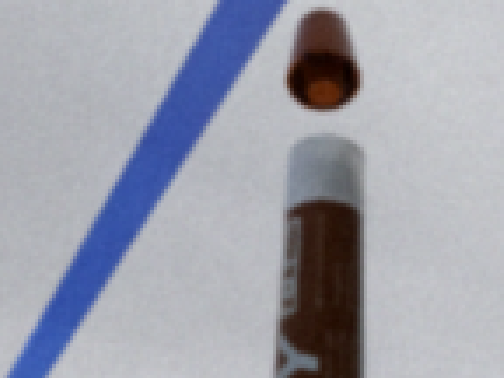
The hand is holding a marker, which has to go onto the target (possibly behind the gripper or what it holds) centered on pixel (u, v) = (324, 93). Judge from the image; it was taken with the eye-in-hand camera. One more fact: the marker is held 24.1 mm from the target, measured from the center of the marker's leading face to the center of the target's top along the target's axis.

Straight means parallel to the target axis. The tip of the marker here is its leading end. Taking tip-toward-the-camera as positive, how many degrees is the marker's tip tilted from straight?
11 degrees

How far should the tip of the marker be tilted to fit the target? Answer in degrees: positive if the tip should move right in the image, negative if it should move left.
-3°

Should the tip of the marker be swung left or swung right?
It should be swung left.
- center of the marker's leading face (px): (326, 157)
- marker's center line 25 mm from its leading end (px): (323, 253)
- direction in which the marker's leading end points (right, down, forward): [0.02, -0.86, 0.51]
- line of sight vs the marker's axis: 53°
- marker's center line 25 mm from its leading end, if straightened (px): (328, 239)
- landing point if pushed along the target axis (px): (324, 93)
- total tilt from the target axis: 11°
